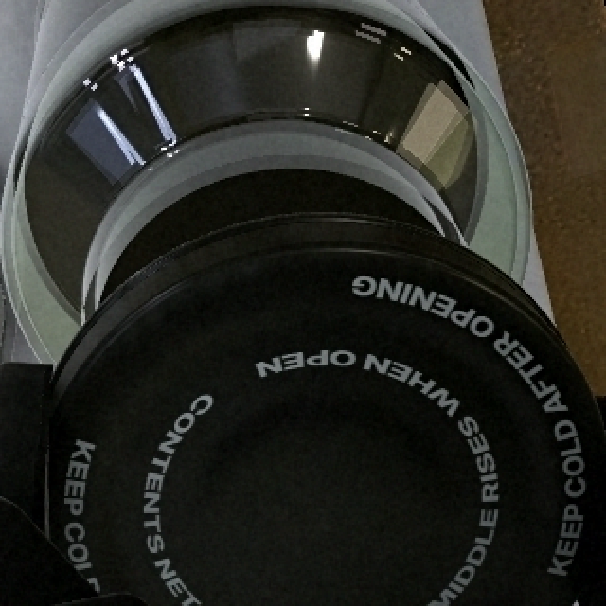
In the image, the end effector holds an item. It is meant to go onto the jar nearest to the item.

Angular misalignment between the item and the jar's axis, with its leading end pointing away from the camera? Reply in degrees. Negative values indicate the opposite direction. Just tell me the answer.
6
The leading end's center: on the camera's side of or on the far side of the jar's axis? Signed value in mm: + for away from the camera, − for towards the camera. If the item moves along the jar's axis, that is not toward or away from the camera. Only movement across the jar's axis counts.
-3.5
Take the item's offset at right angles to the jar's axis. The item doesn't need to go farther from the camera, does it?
Yes, it does.
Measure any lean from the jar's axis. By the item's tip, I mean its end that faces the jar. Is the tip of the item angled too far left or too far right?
Too far left
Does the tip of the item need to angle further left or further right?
Further right
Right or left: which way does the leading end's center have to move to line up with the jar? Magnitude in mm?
0.5 mm right
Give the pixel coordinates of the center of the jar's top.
[281, 340]
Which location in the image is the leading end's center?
[305, 470]
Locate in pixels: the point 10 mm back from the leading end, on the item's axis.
[320, 514]
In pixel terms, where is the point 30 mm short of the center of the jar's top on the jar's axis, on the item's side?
[307, 456]
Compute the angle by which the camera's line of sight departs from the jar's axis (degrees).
31
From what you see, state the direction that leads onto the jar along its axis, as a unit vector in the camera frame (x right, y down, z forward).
[0.09, -0.42, 0.90]
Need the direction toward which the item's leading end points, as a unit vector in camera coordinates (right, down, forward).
[0.06, -0.32, 0.94]
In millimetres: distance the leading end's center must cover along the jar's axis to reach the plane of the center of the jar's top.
37.6 mm
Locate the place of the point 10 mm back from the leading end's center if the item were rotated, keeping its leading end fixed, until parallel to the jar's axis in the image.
[317, 522]
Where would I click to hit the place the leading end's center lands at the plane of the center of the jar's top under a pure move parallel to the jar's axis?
[273, 320]
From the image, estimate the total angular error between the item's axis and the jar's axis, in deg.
6
